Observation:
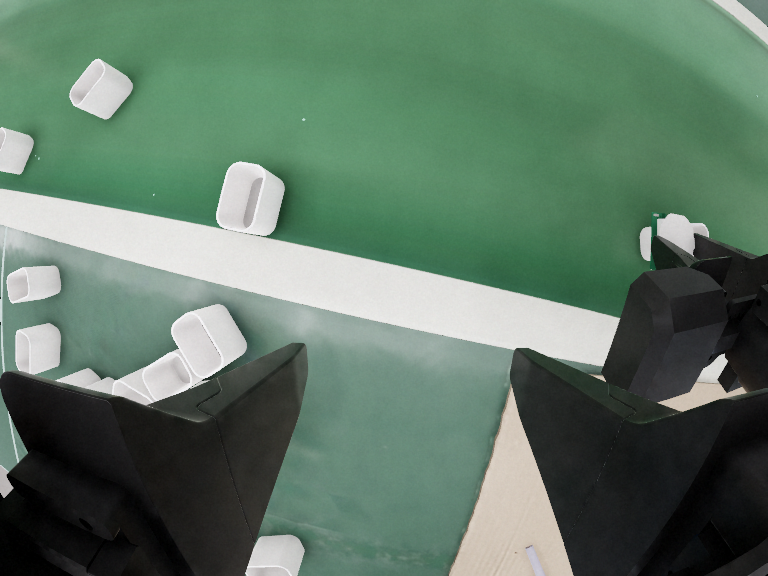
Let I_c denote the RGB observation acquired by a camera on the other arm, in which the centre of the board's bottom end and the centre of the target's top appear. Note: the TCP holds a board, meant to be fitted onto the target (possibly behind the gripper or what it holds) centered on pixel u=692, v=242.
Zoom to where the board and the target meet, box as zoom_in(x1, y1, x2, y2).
zoom_in(560, 150, 730, 320)
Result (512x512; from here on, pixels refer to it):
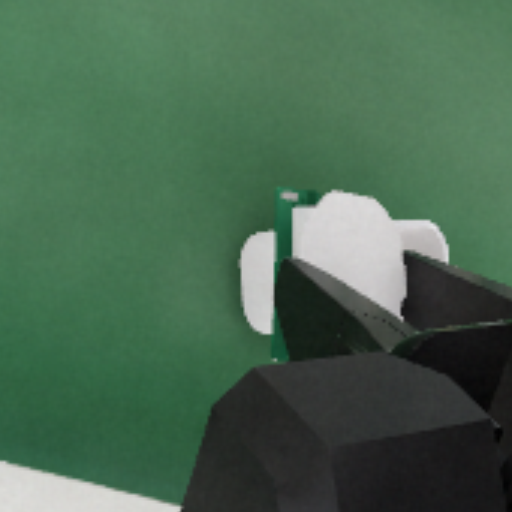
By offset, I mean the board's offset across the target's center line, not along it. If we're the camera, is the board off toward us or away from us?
toward us
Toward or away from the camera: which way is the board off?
Toward the camera
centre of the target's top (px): (398, 277)
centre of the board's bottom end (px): (328, 279)
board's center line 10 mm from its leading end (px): (356, 278)
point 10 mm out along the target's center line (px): (425, 277)
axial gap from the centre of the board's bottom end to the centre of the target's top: 3.6 mm
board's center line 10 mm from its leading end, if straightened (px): (356, 278)
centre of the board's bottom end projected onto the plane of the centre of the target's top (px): (319, 279)
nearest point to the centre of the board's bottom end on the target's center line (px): (407, 277)
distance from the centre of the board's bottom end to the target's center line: 28.5 mm
